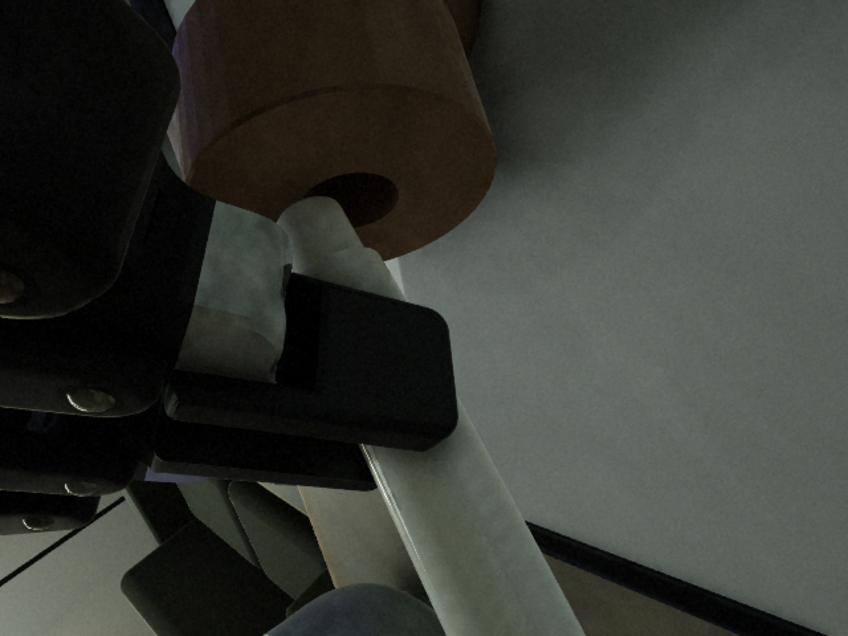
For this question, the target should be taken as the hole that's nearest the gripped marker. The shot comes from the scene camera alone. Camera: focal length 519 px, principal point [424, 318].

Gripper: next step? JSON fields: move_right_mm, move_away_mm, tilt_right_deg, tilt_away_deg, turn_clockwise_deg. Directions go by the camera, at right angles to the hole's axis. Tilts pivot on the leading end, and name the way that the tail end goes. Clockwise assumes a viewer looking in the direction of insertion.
{"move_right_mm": 8.8, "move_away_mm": 4.3, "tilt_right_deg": -14, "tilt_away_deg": 2, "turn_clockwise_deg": 0}
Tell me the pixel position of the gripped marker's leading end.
[307, 217]
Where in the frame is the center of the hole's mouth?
[350, 203]
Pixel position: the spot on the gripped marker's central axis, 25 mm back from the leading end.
[362, 326]
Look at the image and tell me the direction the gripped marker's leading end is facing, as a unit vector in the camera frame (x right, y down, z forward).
[-0.46, -0.83, 0.31]
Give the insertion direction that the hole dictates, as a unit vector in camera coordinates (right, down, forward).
[-0.23, -0.92, 0.32]
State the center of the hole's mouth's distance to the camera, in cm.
10.9 cm
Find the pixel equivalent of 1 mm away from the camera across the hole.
2.7
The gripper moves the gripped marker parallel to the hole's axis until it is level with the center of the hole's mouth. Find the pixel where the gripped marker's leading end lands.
[304, 198]
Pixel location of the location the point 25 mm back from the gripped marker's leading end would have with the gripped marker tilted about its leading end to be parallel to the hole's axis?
[329, 339]
